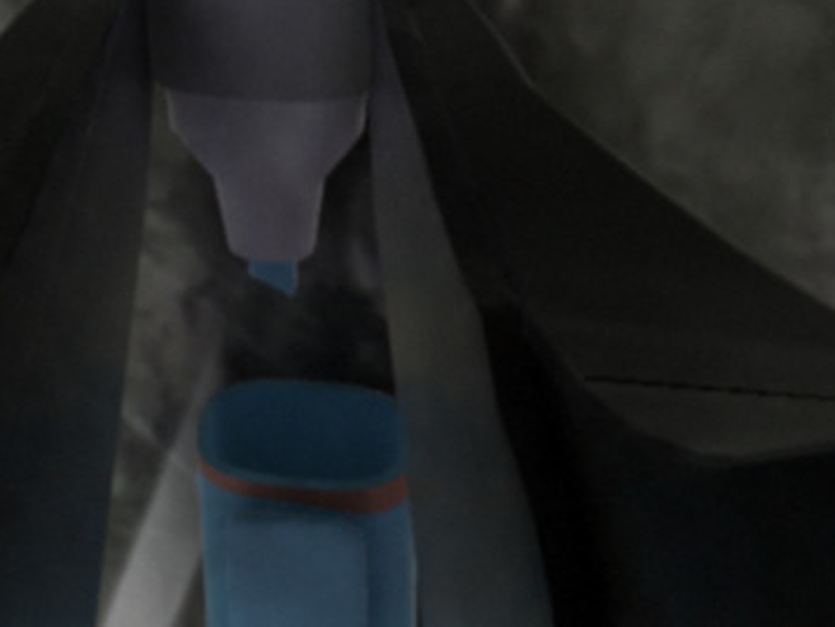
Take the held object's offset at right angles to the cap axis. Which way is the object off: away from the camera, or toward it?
toward

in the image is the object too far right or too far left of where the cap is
too far left

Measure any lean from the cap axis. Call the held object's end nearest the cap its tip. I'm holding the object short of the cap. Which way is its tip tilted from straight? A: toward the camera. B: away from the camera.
B

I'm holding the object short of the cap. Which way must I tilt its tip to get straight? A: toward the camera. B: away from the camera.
A
